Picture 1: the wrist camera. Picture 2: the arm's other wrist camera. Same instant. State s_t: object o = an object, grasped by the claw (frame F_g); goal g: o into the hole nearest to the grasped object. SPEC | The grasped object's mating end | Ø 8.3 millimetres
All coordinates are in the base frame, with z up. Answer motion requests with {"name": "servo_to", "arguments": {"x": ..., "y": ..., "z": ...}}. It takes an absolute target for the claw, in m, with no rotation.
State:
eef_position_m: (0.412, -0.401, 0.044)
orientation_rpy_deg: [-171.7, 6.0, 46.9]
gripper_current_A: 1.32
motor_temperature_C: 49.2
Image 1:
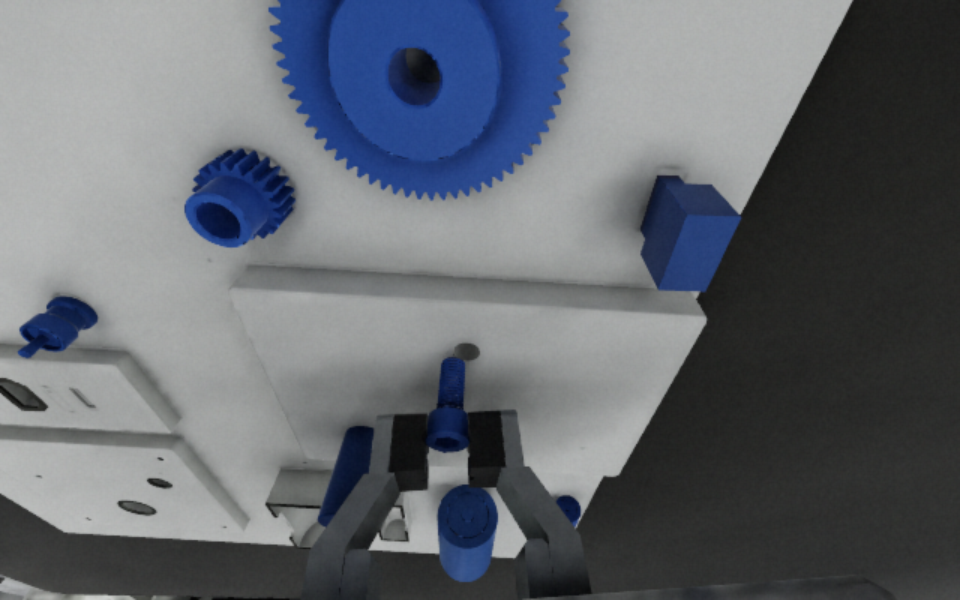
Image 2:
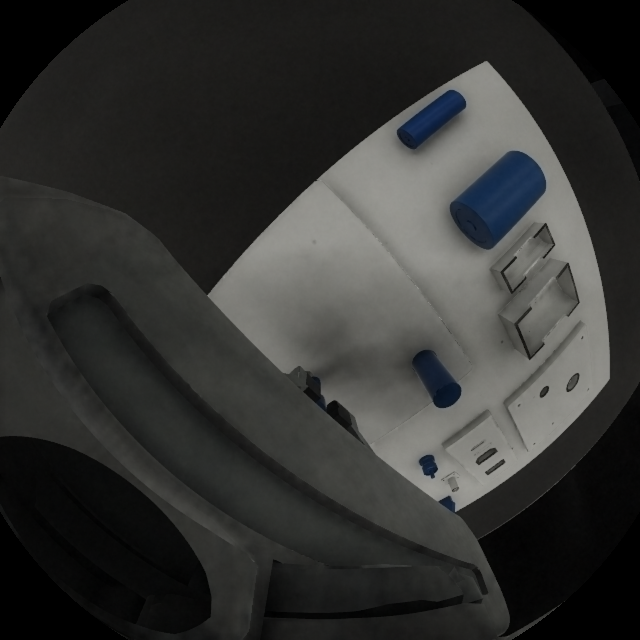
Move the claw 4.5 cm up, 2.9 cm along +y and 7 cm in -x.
{"name": "servo_to", "arguments": {"x": 0.342, "y": -0.372, "z": 0.089}}

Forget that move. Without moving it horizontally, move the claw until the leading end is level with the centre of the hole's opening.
{"name": "servo_to", "arguments": {"x": 0.412, "y": -0.401, "z": 0.041}}

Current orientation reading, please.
[-171.7, 6.0, 46.9]
